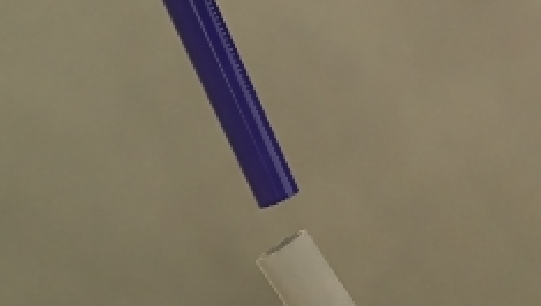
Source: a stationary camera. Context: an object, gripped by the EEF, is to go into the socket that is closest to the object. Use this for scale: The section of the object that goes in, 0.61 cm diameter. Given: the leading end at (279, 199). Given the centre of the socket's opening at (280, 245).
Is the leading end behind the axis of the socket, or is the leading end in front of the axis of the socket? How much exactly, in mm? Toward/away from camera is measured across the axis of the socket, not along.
Unclear from this view: somewhere between 13.0 mm in front and 1.0 mm behind. A closer look or another angle would help.
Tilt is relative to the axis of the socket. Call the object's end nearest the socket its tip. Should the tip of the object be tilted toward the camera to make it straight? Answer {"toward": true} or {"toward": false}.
{"toward": true}
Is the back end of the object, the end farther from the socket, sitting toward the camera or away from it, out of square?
Toward the camera
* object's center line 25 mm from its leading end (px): (200, 25)
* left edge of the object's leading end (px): (258, 208)
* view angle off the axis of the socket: 84°
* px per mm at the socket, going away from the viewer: 0.7
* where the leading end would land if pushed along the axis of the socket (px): (301, 233)
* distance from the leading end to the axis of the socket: 4.0 mm
